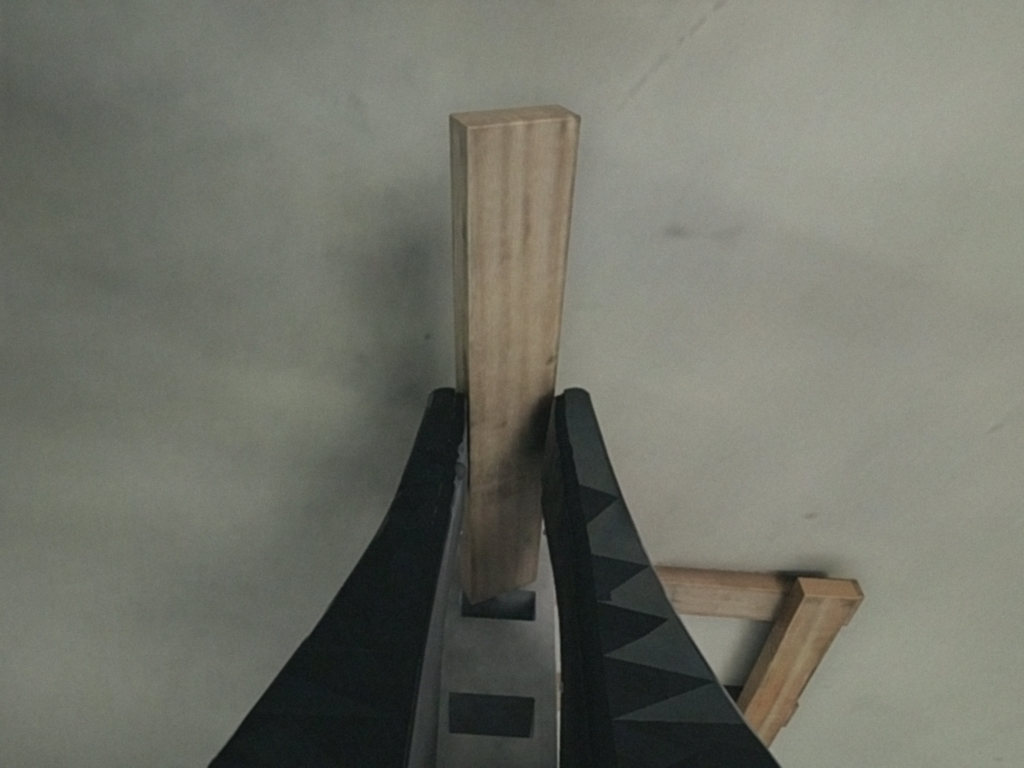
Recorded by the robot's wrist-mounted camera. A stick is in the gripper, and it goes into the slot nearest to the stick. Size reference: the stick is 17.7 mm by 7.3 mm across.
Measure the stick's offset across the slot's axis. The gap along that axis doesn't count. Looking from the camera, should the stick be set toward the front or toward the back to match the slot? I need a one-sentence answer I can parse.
It should be set toward the front.

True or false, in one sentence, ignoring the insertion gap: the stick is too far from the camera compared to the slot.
True, it is too far from the camera.

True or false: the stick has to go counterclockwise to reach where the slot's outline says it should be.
False.

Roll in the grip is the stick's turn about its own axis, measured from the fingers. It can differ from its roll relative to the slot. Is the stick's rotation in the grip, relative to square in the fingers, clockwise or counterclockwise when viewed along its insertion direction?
Counterclockwise

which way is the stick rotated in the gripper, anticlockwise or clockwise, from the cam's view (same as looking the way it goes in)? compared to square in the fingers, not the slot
anticlockwise
